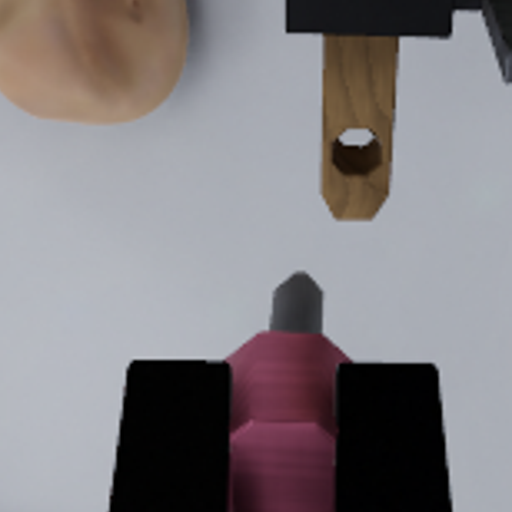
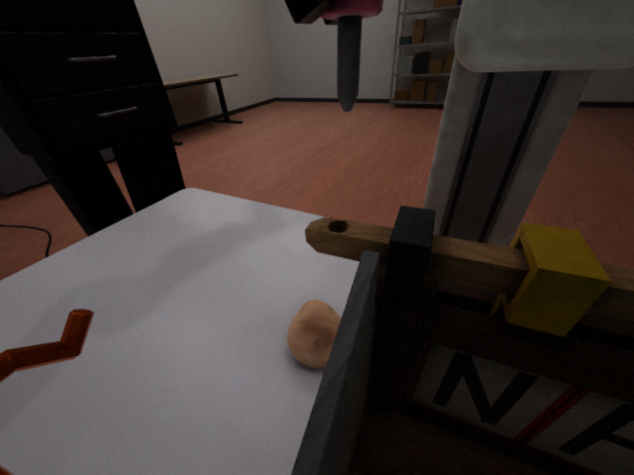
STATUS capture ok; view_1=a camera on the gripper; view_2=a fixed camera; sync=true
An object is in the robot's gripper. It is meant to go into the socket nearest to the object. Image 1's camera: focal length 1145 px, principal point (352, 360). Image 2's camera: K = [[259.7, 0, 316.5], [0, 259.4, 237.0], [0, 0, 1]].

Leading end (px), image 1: (300, 279)
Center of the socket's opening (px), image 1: (357, 152)
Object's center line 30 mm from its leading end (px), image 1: (283, 466)
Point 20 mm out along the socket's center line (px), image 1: (360, 228)
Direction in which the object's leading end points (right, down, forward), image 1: [0.01, -0.57, 0.82]
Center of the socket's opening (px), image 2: (338, 226)
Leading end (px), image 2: (347, 111)
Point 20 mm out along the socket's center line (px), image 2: (337, 165)
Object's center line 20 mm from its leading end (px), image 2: (349, 10)
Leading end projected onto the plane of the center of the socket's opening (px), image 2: (346, 216)
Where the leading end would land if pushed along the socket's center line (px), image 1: (306, 147)
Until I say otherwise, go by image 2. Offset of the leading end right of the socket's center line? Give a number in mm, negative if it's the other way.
2.5
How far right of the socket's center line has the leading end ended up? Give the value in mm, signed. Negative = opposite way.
2.5
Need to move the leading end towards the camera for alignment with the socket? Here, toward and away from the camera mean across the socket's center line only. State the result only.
Yes
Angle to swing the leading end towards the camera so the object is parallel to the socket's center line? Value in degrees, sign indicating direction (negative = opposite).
-1
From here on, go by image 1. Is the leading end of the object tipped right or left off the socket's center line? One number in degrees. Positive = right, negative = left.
1
